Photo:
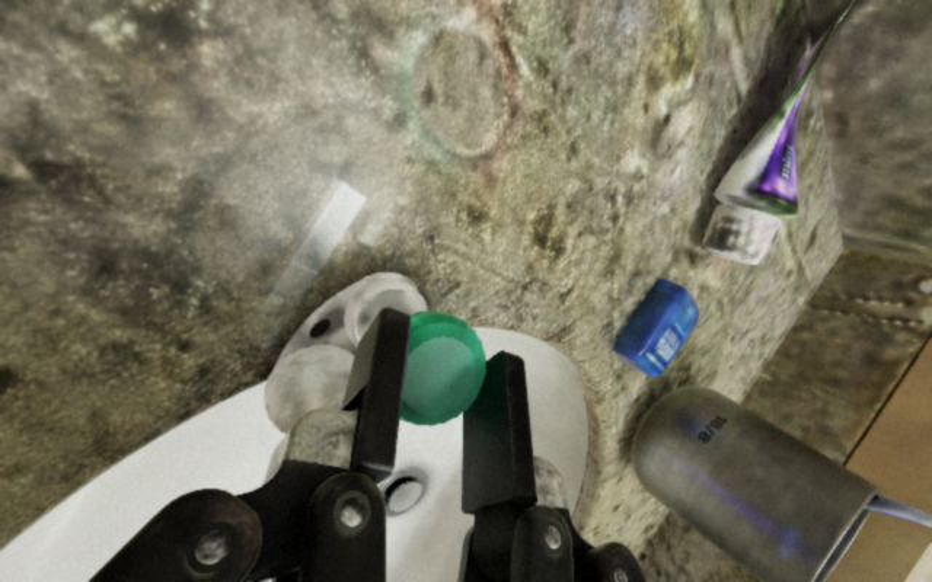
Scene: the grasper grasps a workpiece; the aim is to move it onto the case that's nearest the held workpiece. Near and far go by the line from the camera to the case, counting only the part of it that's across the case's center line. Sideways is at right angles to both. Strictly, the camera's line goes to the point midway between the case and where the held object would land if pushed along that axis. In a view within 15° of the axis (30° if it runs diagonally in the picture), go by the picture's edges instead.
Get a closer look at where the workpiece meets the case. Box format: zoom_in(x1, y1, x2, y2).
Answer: zoom_in(310, 230, 540, 460)
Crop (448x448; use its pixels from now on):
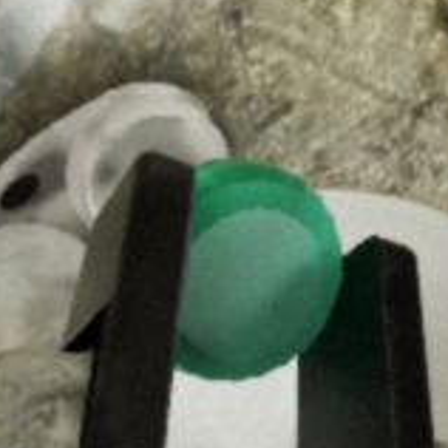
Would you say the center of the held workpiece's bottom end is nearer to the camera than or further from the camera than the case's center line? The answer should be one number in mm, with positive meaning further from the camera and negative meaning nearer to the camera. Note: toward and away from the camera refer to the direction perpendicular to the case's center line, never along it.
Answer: 3.0
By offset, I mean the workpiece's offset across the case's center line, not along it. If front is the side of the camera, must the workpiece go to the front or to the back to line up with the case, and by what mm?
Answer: To the front, 3.0 mm.
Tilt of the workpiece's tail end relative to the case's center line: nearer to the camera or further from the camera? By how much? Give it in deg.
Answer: 14.0 degrees nearer
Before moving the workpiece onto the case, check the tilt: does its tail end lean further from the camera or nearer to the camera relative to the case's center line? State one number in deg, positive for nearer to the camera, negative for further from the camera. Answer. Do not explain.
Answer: 14.0
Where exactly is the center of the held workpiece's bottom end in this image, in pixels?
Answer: [228, 261]
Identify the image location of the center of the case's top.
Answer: [158, 181]
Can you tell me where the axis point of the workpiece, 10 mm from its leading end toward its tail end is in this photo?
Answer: [251, 285]
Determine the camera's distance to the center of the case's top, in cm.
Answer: 13.3 cm
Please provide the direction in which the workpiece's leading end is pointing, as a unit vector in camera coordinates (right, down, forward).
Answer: [-0.40, -0.16, 0.90]
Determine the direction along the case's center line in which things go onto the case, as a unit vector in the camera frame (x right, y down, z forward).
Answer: [-0.51, -0.35, 0.79]
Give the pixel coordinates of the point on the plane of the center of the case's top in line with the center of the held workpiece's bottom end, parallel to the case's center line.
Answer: [167, 192]
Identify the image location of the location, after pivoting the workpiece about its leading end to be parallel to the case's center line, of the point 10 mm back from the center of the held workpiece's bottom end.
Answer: [259, 296]
